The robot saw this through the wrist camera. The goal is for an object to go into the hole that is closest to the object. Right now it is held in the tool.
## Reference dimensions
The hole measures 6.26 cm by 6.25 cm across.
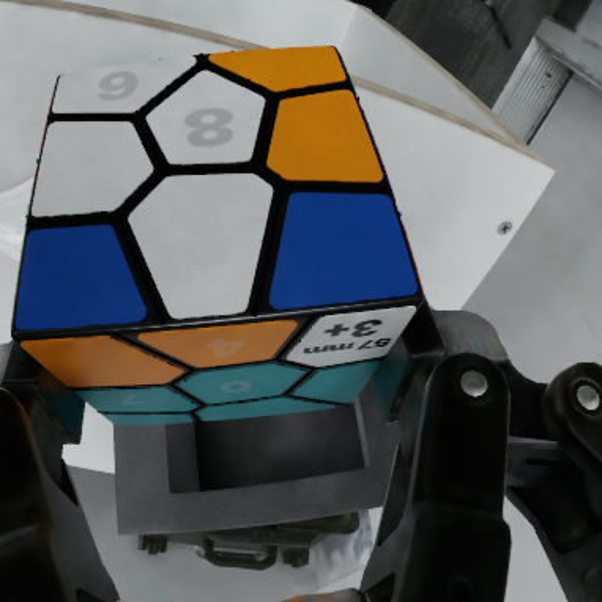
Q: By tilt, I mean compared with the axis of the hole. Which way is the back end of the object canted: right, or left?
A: It's canted right.

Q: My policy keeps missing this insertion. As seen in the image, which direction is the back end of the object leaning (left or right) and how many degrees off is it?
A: Right, 10 degrees

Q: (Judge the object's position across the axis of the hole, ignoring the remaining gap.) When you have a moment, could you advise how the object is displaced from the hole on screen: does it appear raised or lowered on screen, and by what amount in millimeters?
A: Raised, 10.6 mm

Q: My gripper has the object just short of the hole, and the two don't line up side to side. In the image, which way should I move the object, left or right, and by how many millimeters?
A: Right, 1.0 mm
